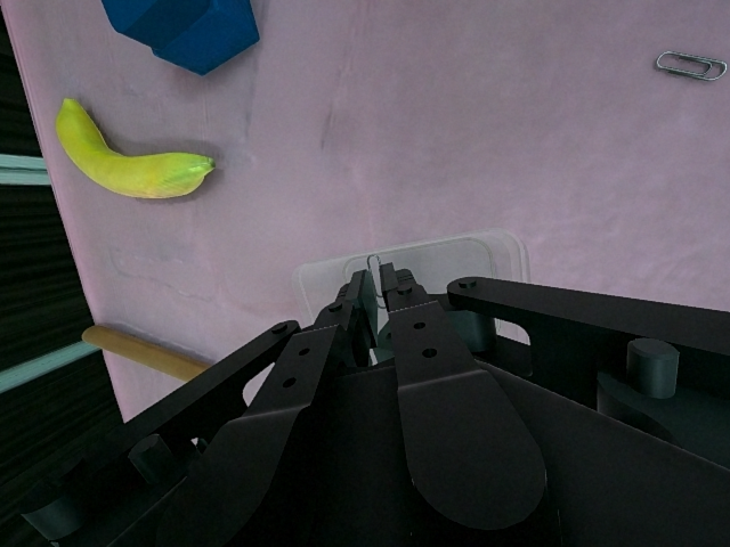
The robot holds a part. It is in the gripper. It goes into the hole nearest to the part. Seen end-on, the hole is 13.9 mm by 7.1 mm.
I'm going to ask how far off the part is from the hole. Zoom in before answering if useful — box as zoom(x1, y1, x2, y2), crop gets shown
zoom(320, 220, 450, 350)
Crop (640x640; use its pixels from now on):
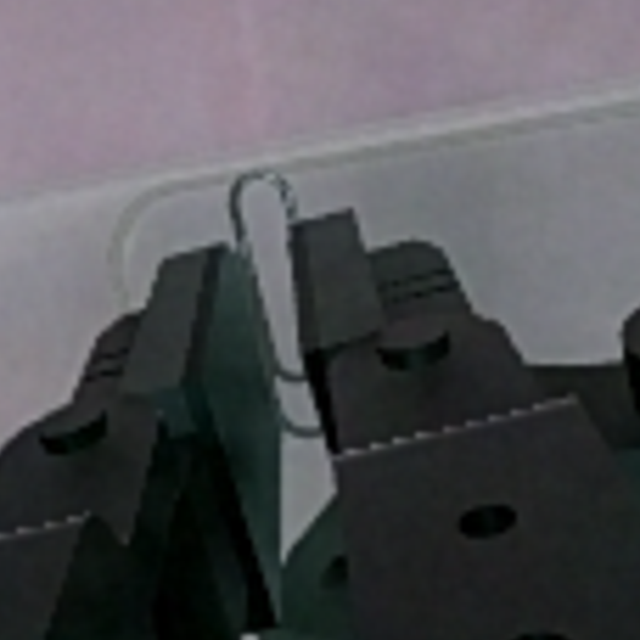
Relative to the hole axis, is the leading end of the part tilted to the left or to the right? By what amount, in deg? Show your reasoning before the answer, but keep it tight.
Leading end at (317, 437)
20 mm back along its center line: (269, 250)
If it were straight, that would be at (255, 258)
The difference has a component of 15.4 px to the right
At about 9.84 px/mm, that's 15.4 / 9.84 = 1.6 mm
Its rear end leans asin(1.6 / 20) = 5° that way, so its leading end points to the left
Final answer: left, 5°
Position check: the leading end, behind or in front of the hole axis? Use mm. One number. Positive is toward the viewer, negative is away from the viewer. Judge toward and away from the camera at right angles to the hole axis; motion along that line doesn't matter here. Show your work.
Leading end at (317, 437), hole at (382, 565)
Gap along the axis ≈ 16.5 mm
Pushed straight in, it lands at (366, 577)
Its miss has a component of 7.0 px toward the viewer
Scale that way ≈ 4.4 px/mm
Offset = 7.0 / 4.4 = 1.6 mm
Final answer: +1.6
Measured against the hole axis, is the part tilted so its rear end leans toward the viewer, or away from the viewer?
away
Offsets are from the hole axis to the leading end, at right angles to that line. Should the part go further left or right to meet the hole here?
right
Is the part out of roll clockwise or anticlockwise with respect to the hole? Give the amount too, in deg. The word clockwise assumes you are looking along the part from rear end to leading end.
Can't tell exactly from this view: somewhere between 19° anticlockwise and 53° anticlockwise. A closer look or another angle would help.
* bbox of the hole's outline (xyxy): [320, 541, 446, 588]
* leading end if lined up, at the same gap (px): (335, 426)
